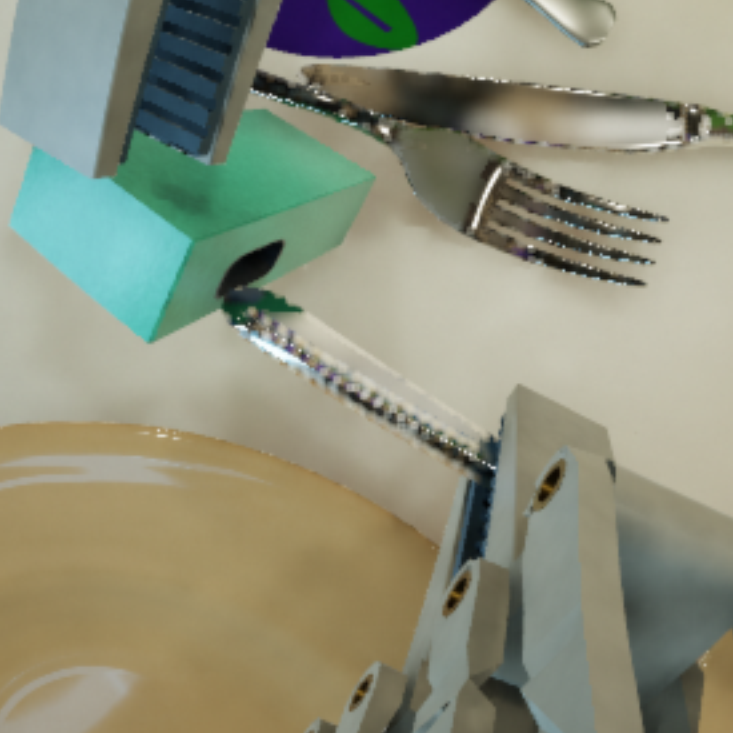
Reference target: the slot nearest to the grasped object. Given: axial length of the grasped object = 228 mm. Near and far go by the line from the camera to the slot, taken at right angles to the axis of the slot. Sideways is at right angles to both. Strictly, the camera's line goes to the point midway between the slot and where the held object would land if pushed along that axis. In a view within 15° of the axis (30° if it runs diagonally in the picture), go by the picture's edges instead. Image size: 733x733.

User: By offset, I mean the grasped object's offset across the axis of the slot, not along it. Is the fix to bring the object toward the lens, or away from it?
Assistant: Away from the lens, 3 mm.
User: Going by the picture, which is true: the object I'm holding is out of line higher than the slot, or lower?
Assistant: lower
